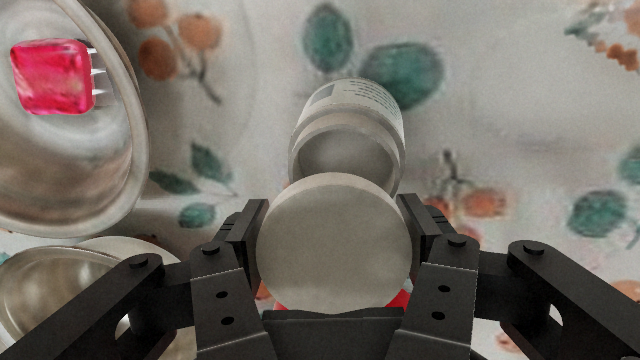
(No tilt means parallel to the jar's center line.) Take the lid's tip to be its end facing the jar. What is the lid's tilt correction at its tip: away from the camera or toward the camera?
The tip needs 13.2° toward the camera.
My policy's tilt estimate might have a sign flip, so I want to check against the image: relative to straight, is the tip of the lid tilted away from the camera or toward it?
The tip is tilted away from the camera.
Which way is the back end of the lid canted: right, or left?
It's canted right.
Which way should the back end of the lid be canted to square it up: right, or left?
It should be canted left.
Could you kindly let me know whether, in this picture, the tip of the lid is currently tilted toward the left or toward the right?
The tip is tilted toward the left.
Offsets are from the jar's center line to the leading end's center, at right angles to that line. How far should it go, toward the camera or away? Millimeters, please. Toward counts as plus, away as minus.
+14 mm
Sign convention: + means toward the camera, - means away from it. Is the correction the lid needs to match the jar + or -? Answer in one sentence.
The correction is +.
